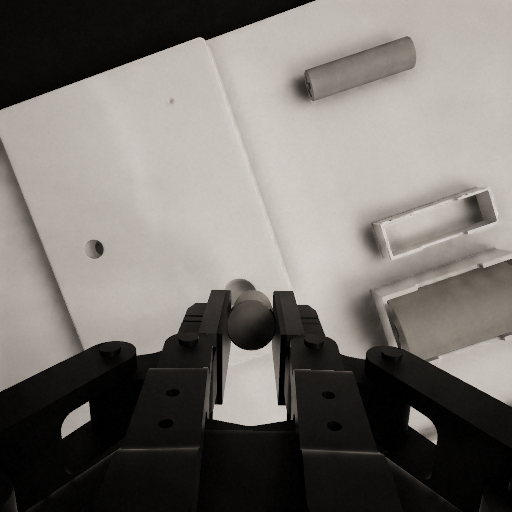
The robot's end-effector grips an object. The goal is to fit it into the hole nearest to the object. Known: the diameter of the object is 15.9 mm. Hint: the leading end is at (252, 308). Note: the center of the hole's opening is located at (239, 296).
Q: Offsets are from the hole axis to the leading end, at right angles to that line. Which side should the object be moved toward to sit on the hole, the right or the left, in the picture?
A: left
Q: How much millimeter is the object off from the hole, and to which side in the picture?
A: 6.9 mm to the right
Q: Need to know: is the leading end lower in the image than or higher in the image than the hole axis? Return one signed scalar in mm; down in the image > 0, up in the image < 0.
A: 0.5
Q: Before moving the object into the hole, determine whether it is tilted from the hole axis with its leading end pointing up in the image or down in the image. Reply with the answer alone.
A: Down
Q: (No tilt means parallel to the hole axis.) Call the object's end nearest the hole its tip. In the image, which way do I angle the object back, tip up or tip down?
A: Tip up
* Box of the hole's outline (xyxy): [221, 279, 256, 313]
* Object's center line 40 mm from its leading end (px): (251, 321)
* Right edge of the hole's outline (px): (257, 296)
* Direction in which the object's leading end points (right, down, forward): [0.00, 0.01, 1.00]
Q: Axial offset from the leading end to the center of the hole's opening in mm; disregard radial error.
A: Unclear when looking along the axis: roughly 8 to 31 mm. A look from the side would help.
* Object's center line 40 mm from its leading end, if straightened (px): (251, 335)
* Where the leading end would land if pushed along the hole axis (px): (253, 297)
